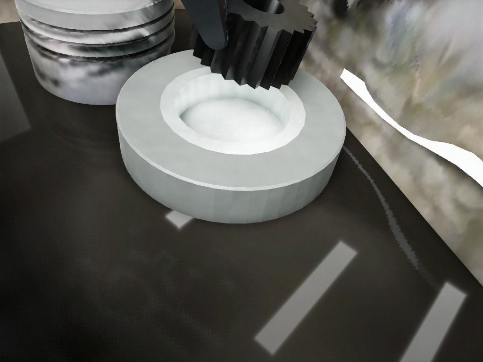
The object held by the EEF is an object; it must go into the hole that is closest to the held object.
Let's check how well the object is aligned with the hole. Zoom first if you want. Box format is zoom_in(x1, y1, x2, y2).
zoom_in(120, 0, 330, 210)
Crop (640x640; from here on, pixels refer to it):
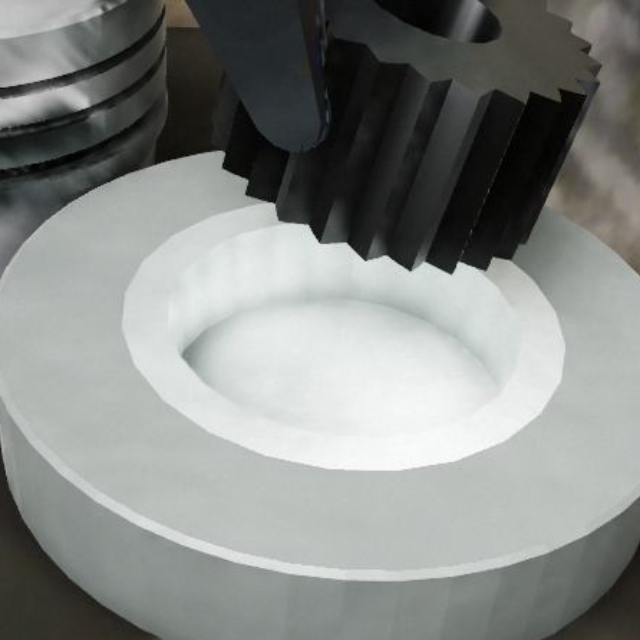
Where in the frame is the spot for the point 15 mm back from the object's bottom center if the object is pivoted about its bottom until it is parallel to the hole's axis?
(388, 50)
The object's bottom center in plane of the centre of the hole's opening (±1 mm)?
no
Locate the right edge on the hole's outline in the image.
(522, 341)
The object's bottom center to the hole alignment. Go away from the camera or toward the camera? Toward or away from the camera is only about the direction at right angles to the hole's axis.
toward
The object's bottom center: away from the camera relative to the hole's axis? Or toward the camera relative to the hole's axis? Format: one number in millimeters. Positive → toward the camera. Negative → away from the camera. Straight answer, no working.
-7.2
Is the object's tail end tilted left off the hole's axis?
no
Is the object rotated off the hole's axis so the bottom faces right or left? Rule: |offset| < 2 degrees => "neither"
left
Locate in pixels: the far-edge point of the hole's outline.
(358, 223)
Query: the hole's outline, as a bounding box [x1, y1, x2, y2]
[168, 221, 522, 437]
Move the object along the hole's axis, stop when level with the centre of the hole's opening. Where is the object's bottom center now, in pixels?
(359, 286)
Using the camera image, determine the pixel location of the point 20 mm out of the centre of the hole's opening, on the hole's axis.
(363, 172)
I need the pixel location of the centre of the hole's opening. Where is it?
(346, 319)
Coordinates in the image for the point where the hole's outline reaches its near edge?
(332, 435)
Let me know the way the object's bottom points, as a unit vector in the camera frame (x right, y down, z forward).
[-0.31, 0.68, 0.66]
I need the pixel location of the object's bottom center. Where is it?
(373, 174)
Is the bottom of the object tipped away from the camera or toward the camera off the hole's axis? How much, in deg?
3 degrees toward
